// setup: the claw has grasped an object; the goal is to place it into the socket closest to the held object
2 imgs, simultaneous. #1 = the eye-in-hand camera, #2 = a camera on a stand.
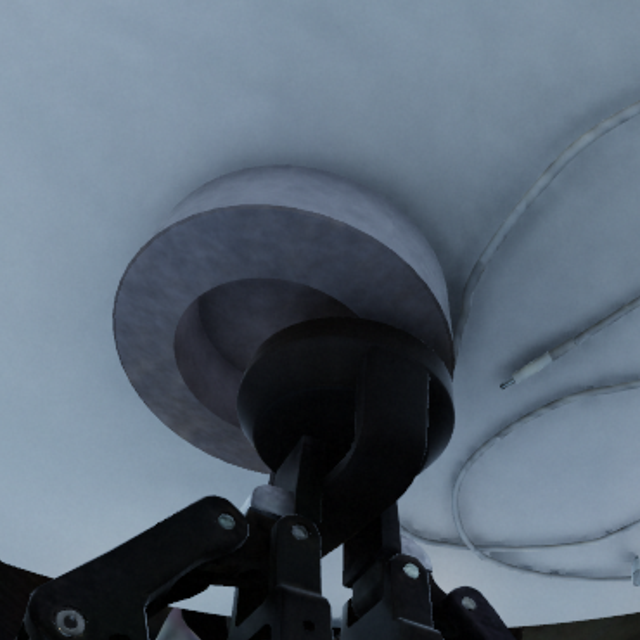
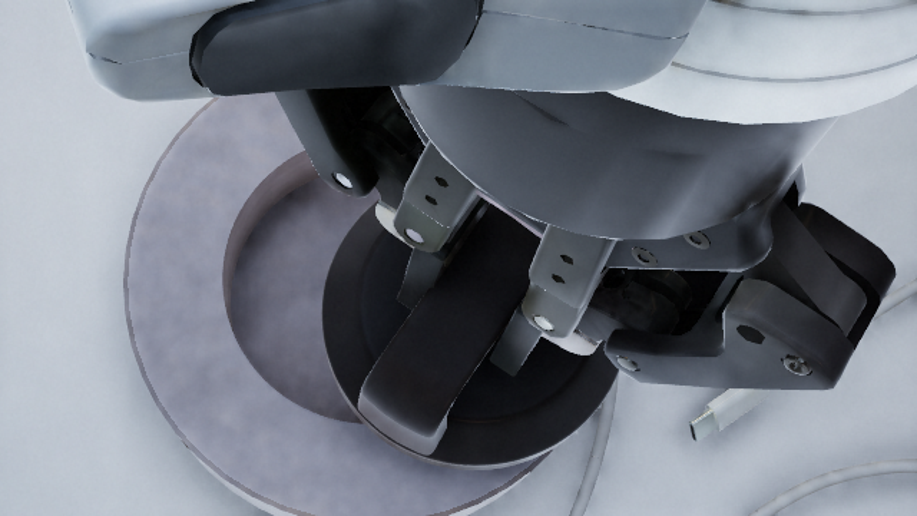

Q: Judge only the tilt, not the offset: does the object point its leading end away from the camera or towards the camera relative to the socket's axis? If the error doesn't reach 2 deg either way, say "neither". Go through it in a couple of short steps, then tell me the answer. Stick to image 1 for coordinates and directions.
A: If it were straight, the object would be seen about 44° from end-on
It's seen about 44° from end-on
Its back end leans 44 - 44 = 0°
So: neither
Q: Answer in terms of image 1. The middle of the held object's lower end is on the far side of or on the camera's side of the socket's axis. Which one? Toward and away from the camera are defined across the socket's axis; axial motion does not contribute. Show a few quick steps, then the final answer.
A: Image 1: leading end at (347, 398), socket at (275, 367)
Image 2: leading end at (473, 321), socket at (374, 275)
Let g be the gap along the axis, d the offset away from image 1's camera, and s the offset to the right in image 1
s ≈ 27.9 mm
In image 1 it looks 4.0 mm out along the axis: 0.67 g + 0.74 d - 0.07 s = 4.0
In image 2 it looks -9.7 mm out along the axis: 0.22 g - 0.96 d - 0.18 s = -9.7
Solving: g = 2.8 mm, d = 5.5 mm
So: far side
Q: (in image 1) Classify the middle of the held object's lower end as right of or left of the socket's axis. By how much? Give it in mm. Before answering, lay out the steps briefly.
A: Leading end at (347, 398), socket at (275, 367)
Gap along the axis ≈ 2.9 mm
Pushed straight in, it lands at (348, 393)
Its miss has a component of 76.4 px right
Scale that way ≈ 2.74 px/mm
Offset = 76.4 / 2.74 = 27.9 mm
So: 27.9 mm right
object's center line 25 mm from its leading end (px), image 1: (340, 449)
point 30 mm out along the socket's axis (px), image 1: (259, 426)
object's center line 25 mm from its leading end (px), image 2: (480, 303)
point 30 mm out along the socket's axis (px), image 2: (376, 248)
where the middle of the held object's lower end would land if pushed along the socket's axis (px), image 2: (473, 323)
